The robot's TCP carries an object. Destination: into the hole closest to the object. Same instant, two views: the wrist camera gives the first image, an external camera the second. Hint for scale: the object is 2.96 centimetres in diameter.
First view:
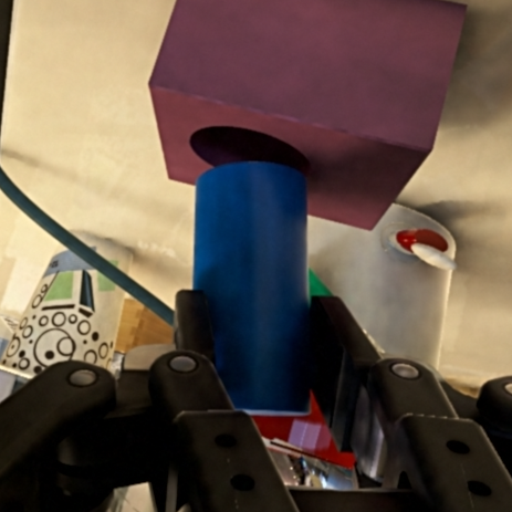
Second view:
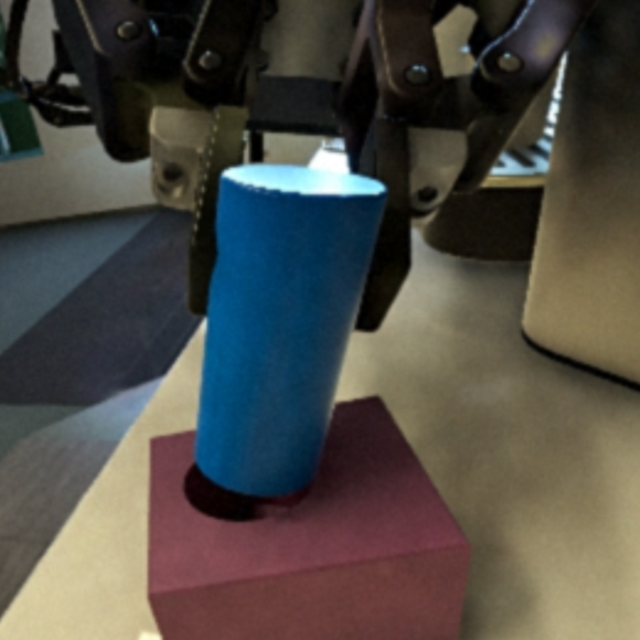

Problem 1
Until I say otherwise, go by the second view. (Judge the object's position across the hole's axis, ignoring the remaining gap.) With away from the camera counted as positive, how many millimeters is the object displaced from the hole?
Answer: -2.1 mm
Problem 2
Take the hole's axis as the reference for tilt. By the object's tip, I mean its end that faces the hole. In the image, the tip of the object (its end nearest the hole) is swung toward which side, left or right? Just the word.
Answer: left
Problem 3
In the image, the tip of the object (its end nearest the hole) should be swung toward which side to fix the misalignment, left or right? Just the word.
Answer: right
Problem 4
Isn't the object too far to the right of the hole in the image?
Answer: Yes
